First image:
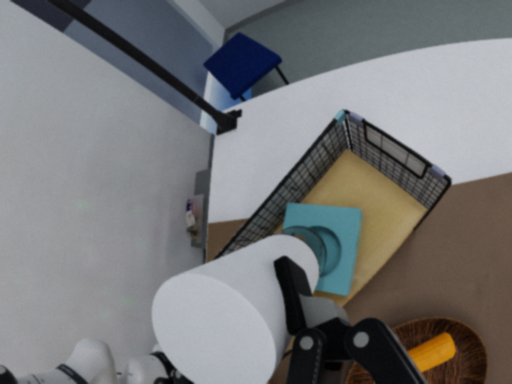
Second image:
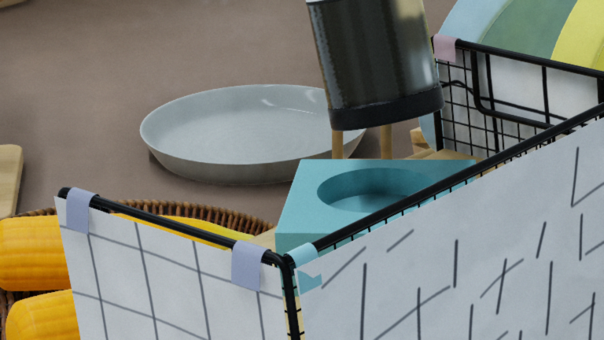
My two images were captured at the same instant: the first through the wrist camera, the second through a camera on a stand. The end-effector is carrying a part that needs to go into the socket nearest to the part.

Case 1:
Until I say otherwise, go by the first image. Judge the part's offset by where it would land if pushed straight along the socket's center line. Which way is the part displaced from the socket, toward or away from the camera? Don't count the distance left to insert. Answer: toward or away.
away

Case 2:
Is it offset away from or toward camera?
Away

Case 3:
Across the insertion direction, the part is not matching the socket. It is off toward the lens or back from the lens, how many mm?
Back from the lens, 6.9 mm.

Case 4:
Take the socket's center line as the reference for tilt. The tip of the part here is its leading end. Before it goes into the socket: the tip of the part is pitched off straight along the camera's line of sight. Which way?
Away from the lens

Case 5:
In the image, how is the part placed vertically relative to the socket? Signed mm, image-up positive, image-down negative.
-5.6 mm

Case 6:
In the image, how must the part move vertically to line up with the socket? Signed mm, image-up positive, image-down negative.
+5.6 mm

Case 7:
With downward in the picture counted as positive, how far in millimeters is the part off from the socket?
+5.6 mm

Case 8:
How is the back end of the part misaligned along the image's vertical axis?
Tilted down
